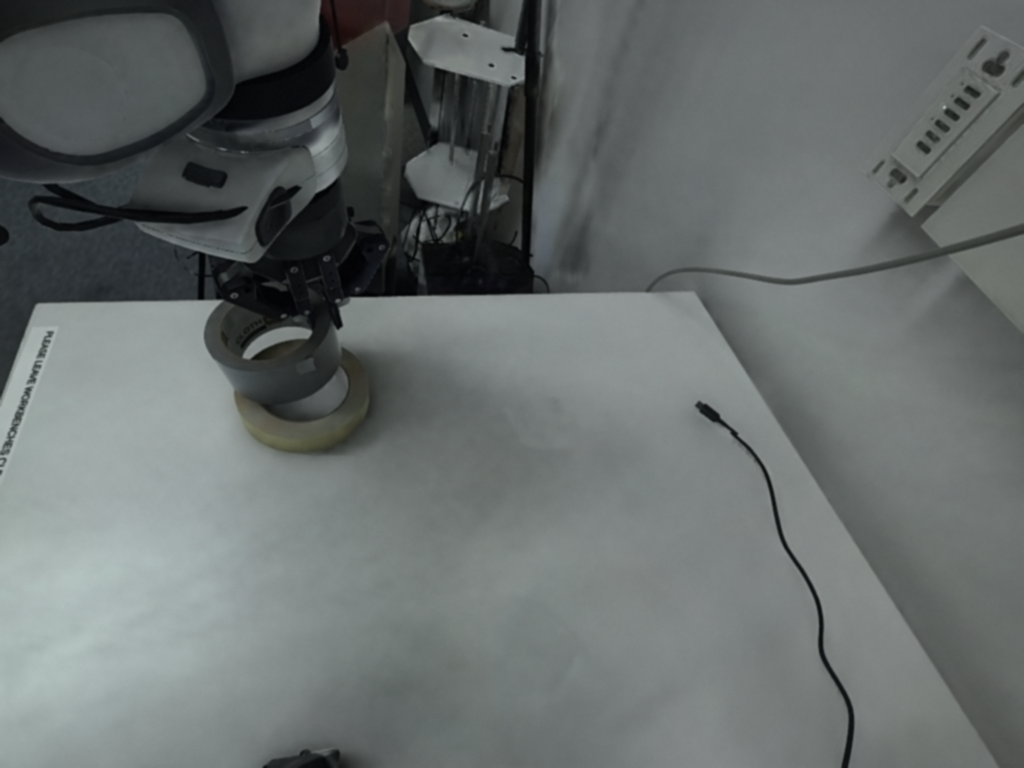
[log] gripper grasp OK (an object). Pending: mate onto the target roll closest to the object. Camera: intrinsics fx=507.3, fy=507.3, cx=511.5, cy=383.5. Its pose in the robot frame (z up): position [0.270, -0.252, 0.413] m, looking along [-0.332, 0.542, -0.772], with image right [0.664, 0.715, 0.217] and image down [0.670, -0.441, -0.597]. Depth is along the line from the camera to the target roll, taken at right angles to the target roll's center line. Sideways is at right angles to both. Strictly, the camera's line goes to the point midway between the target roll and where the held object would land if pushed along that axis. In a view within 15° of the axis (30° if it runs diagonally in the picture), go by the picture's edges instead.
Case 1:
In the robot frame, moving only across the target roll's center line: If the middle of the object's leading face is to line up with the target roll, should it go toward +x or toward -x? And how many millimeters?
+x, 31 mm
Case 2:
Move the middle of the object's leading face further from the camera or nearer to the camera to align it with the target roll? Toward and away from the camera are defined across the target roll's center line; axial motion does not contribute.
Nearer
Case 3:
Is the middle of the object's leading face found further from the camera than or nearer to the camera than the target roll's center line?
Further
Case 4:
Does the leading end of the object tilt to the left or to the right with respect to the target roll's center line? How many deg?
Right, 8.7 degrees
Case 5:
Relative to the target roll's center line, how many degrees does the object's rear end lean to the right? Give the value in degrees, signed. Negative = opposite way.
-8.7
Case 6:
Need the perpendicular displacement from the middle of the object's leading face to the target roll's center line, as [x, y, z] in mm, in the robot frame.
[31.0, 0.2, 0.0]
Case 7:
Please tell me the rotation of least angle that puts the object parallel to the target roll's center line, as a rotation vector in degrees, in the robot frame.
[-8, 3, 0]
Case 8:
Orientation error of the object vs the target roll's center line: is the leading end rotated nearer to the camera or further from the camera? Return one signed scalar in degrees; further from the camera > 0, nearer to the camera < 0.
0.5
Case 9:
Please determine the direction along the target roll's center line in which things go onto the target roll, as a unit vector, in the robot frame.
[0.00, 0.00, -1.00]
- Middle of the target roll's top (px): (303, 385)
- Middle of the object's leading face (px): (285, 358)
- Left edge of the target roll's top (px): (233, 396)
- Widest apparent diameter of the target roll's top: 135 px
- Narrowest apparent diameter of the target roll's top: 100 px
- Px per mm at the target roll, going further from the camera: 0.9
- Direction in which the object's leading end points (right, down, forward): [-0.08, 0.56, 0.83]
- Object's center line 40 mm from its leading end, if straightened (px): (279, 329)
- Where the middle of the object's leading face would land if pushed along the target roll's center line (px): (286, 363)
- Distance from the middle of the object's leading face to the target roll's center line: 31 mm
